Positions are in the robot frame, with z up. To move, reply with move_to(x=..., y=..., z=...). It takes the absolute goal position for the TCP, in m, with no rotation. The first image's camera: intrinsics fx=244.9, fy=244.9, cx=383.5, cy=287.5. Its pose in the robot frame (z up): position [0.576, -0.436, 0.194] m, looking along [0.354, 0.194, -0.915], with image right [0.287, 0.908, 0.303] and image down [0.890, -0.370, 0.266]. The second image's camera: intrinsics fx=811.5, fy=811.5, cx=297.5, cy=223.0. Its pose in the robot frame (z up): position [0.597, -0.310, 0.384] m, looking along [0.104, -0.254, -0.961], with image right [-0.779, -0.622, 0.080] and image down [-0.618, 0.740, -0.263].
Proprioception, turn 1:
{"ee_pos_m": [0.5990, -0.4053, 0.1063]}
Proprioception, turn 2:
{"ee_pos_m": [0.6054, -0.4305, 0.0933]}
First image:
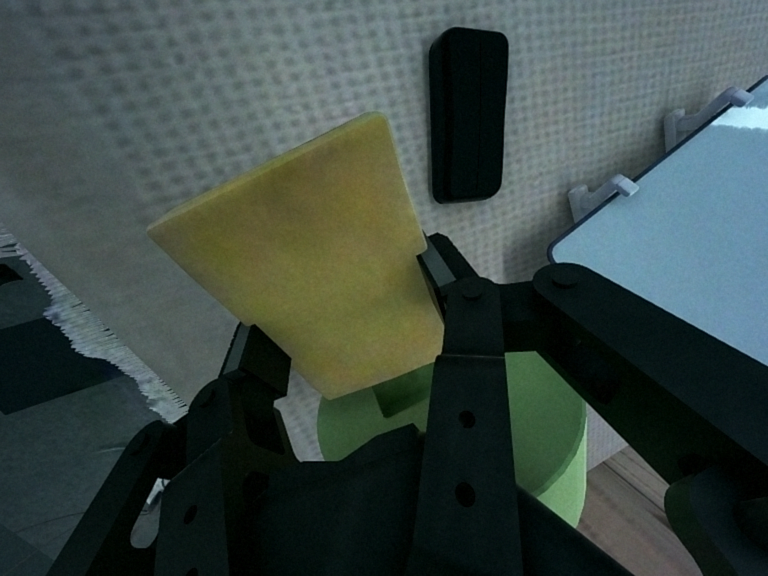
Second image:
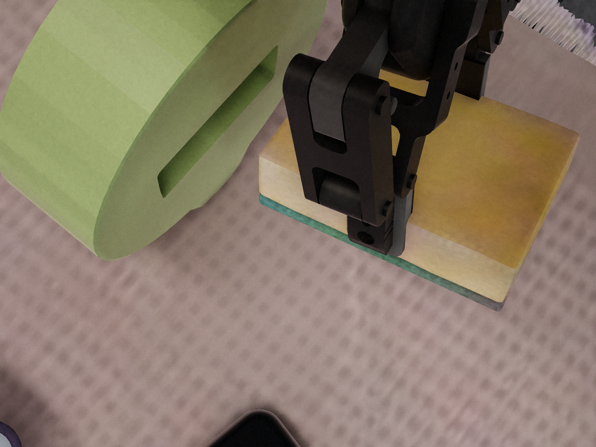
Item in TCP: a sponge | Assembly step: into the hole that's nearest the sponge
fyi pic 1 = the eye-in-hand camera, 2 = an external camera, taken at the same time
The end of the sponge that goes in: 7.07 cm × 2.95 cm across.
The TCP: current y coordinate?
-0.4305

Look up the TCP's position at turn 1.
[0.5990, -0.4053, 0.1063]

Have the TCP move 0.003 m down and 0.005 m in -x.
move_to(x=0.6004, y=-0.4305, z=0.0903)
